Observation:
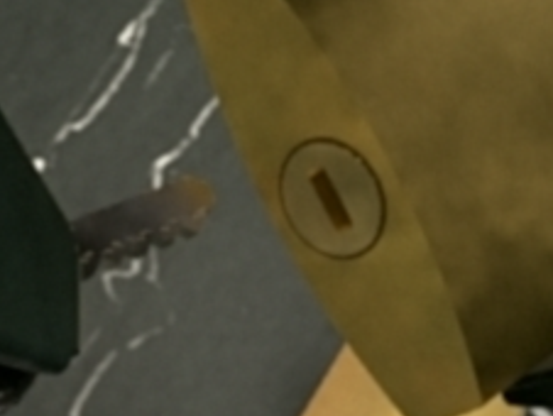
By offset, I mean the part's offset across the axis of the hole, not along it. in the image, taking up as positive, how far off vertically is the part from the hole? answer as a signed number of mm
+6.4 mm
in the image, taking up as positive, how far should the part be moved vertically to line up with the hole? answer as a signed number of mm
-6.4 mm
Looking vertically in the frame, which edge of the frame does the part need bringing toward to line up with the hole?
The bottom edge
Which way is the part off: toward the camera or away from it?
Away from the camera, 3.0 mm.
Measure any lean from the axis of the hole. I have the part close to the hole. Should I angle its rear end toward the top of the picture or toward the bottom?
Bottom
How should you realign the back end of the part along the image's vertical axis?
Tilt it down
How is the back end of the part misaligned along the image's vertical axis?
Tilted up
